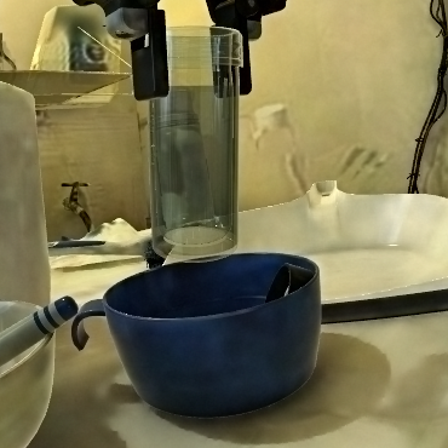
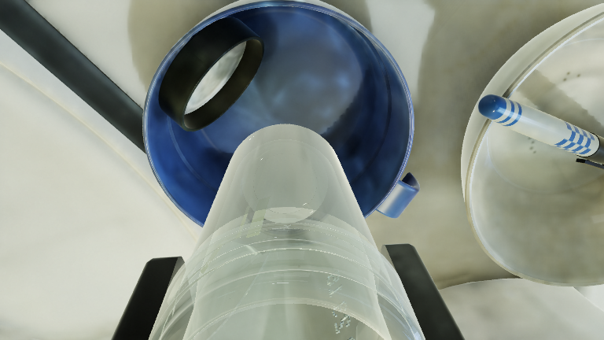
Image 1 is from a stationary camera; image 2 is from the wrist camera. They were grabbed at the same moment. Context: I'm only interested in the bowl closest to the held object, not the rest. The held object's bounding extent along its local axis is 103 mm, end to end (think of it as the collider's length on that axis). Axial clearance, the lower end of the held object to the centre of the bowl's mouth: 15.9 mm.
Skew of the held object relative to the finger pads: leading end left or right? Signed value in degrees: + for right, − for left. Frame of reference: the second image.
1
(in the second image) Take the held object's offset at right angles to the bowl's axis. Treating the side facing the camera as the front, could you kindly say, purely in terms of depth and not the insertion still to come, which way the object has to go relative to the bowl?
Toward the front
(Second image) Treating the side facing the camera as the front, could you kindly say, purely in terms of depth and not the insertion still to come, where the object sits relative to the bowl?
Behind it
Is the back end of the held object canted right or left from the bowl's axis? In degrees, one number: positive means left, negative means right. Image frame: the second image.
0
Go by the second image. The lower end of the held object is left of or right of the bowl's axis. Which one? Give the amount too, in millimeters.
1.2 mm right
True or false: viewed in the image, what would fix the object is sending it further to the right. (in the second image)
False
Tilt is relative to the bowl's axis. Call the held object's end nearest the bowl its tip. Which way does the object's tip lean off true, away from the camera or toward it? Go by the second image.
Away
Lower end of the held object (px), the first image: (195, 247)
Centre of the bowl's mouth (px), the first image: (209, 279)
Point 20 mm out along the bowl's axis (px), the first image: (203, 239)
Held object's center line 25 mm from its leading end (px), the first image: (194, 198)
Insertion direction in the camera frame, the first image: [0.13, 0.99, 0.07]
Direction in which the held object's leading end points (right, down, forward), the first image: [-0.01, 0.98, 0.22]
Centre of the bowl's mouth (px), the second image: (280, 143)
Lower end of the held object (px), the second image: (285, 178)
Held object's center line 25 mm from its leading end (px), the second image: (285, 203)
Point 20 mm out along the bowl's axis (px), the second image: (281, 168)
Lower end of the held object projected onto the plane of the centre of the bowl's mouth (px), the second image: (284, 158)
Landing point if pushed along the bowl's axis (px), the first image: (200, 278)
